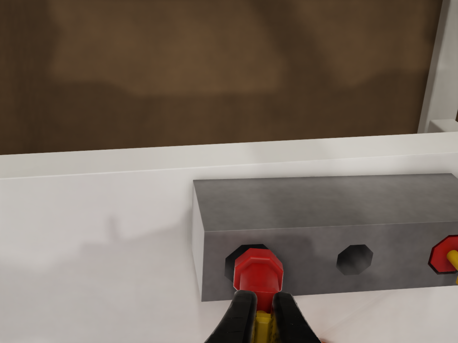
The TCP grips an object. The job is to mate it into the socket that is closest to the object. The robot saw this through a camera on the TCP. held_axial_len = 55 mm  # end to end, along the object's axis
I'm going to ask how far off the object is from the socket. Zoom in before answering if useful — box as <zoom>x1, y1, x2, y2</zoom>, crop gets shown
<zoom>150, 153, 340, 343</zoom>
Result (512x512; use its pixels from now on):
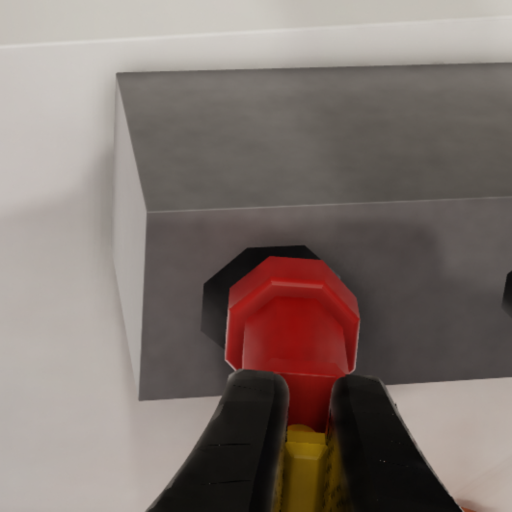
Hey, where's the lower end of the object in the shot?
(290, 314)
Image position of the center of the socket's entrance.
(270, 303)
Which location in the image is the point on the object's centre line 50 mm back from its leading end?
(300, 485)
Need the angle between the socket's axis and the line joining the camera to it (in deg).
39°
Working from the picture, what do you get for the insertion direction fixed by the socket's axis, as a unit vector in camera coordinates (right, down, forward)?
[-0.16, -0.46, 0.87]
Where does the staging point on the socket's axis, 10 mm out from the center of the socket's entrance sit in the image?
(283, 344)
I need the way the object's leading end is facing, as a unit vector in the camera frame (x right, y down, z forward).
[0.03, -0.22, 0.97]
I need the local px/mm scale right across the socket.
6.5
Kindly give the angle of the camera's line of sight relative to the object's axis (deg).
23°
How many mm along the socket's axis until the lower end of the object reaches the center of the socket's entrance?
6 mm
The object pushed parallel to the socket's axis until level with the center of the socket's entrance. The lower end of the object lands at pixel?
(282, 290)
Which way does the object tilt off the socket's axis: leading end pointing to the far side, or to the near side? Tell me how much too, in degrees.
Far side, 17°
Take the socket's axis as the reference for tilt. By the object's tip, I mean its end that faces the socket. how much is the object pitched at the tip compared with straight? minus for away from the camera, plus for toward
-17°
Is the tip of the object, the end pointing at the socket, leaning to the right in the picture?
Yes
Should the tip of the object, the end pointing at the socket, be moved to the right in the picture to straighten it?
No
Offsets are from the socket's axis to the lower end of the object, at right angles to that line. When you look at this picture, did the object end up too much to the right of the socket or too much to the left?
right
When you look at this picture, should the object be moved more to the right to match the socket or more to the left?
left
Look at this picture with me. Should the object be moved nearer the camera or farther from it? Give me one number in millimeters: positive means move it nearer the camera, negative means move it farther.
-2 mm
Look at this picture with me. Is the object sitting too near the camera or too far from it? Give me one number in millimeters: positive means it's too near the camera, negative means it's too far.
+2 mm
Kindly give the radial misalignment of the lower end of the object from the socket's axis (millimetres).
3 mm
